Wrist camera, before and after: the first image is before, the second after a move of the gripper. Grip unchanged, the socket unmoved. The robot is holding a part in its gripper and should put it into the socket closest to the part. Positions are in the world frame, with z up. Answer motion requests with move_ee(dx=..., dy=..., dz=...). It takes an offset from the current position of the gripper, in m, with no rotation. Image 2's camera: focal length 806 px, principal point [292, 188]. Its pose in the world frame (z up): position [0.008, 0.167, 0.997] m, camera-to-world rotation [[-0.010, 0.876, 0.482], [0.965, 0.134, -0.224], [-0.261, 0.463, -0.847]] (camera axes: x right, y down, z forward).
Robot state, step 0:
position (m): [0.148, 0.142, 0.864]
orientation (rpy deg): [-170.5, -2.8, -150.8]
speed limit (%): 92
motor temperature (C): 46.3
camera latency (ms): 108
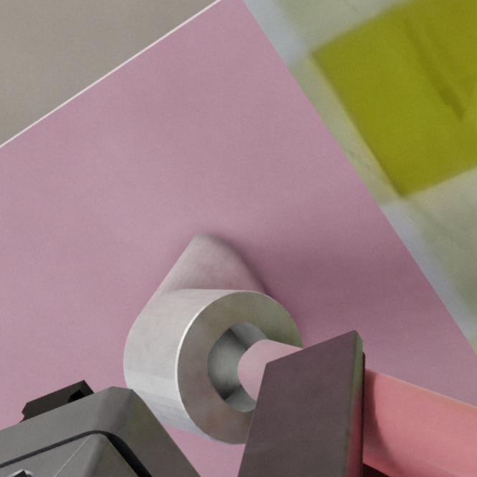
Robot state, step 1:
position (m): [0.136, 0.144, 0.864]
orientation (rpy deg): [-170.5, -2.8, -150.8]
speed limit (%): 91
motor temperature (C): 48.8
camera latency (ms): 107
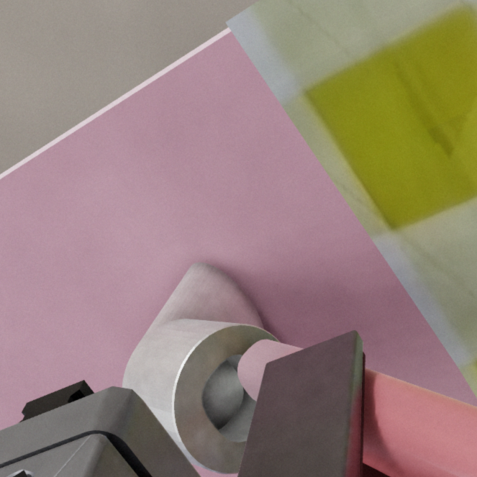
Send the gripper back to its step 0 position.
move_ee(dx=0.012, dy=-0.002, dz=0.000)
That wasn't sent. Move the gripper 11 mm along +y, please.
move_ee(dx=0.000, dy=0.011, dz=0.000)
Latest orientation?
[-170.5, -2.8, -150.8]
